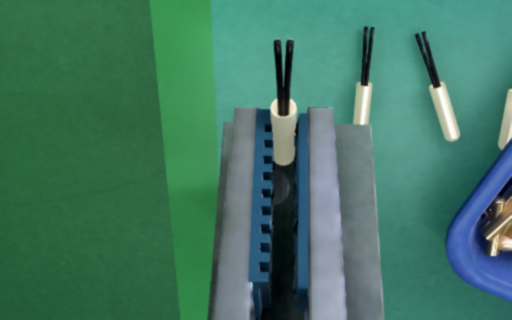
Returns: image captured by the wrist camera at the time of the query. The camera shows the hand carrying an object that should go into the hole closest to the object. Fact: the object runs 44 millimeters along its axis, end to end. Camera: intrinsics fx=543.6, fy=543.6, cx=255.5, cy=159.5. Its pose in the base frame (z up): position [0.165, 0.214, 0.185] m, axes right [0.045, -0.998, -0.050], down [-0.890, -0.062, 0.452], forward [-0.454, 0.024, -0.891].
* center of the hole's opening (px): (269, 187)
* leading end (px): (283, 158)
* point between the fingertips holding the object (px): (283, 135)
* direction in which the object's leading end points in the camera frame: [0.04, 0.49, 0.87]
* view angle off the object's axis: 29°
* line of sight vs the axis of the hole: 26°
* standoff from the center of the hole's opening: 12.7 mm
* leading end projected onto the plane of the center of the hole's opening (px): (282, 180)
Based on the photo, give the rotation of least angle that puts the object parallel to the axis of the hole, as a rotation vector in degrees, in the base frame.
[0, -1, 0]
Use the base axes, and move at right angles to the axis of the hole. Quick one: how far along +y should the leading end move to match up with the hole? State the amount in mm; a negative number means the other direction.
+3.6
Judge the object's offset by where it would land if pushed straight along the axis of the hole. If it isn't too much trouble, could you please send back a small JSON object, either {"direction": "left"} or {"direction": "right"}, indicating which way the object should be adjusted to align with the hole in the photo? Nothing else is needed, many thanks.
{"direction": "left"}
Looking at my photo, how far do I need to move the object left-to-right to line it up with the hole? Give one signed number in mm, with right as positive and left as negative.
-3.7 mm
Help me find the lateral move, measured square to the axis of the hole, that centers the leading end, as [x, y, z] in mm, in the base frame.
[-1.5, 3.6, 1.8]
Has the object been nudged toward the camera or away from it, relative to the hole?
Away from it
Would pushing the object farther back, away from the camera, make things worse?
Yes
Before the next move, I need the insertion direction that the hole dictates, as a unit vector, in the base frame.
[-0.82, -0.04, -0.57]
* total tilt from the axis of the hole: 1°
